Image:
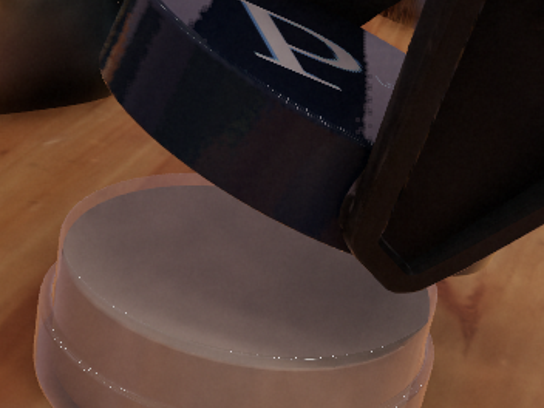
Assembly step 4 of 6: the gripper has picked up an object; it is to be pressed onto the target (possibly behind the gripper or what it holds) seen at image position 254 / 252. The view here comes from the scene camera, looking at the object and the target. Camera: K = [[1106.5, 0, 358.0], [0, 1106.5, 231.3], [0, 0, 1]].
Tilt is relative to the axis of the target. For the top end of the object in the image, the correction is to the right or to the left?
left

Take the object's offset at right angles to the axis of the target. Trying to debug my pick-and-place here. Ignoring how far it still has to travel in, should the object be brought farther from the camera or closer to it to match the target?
Closer

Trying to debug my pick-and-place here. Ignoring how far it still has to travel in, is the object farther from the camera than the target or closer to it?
Farther

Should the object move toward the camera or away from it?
toward

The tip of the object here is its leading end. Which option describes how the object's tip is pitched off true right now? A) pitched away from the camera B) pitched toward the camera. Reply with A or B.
B

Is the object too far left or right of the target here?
right
